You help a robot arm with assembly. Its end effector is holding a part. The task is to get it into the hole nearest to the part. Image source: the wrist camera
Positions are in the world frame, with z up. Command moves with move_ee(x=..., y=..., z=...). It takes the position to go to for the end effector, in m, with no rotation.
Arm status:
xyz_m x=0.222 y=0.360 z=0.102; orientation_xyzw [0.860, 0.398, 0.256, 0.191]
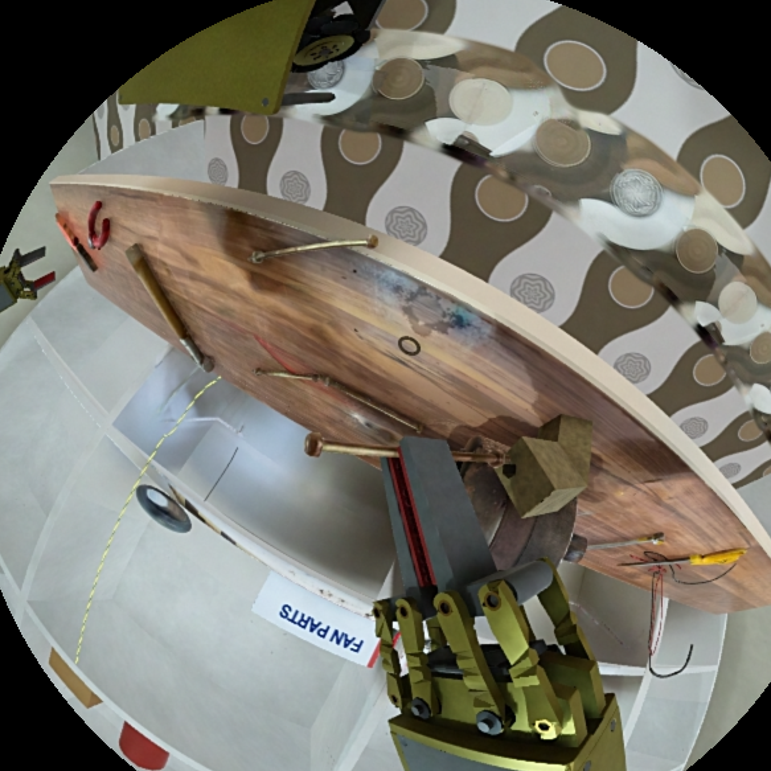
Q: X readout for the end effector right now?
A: 0.222 m

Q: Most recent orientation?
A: [0.860, 0.398, 0.256, 0.191]

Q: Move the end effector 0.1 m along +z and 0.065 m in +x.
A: move_ee(x=0.287, y=0.360, z=0.202)
